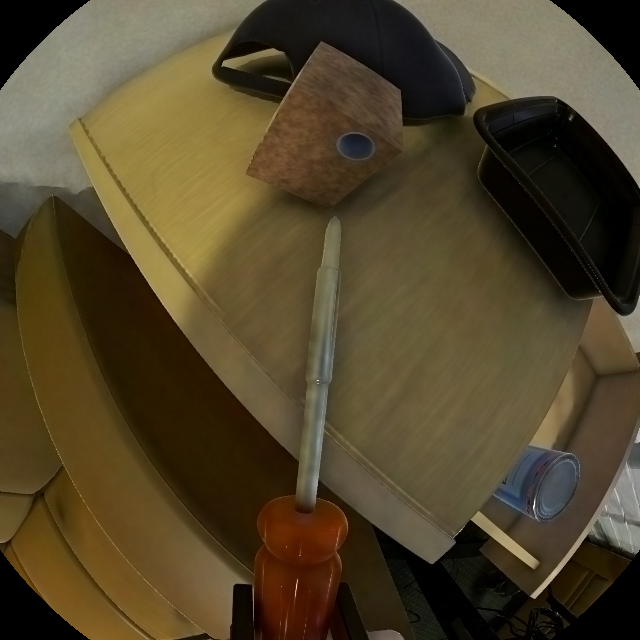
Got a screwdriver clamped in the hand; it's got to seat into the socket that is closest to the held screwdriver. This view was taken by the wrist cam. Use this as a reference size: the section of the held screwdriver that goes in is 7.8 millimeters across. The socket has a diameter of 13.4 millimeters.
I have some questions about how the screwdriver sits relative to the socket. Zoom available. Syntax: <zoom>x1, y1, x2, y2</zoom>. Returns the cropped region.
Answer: <zoom>230, 80, 420, 270</zoom>
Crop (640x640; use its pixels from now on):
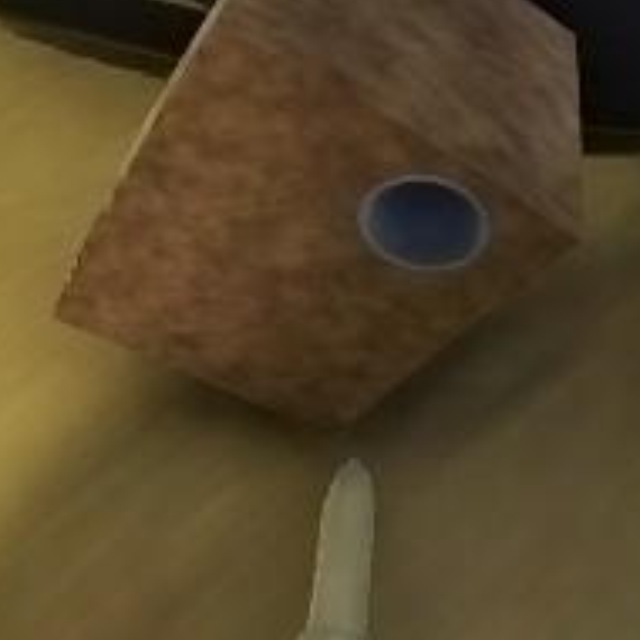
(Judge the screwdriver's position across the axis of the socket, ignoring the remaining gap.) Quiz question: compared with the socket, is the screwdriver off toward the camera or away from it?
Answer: Away from it
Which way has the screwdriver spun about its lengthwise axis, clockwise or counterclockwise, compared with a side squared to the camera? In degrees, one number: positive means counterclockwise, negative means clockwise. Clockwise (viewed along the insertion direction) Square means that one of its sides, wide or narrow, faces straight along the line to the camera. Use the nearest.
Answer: -14
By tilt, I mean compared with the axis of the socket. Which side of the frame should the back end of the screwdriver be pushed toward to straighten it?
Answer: Left
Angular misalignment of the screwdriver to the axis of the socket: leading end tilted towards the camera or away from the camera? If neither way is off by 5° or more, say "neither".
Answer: neither
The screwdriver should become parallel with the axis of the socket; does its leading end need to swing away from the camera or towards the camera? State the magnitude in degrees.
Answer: 0°
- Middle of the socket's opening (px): (424, 225)
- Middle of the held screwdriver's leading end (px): (353, 460)
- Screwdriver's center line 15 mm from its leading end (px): (341, 582)
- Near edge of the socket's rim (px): (432, 182)
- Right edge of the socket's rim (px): (481, 236)
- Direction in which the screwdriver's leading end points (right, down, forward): [0.10, -0.97, 0.22]
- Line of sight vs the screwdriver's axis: 55°
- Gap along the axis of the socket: 30 mm
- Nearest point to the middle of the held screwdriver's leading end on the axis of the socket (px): (394, 411)
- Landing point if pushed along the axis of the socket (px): (387, 277)
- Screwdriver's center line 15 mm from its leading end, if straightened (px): (331, 580)
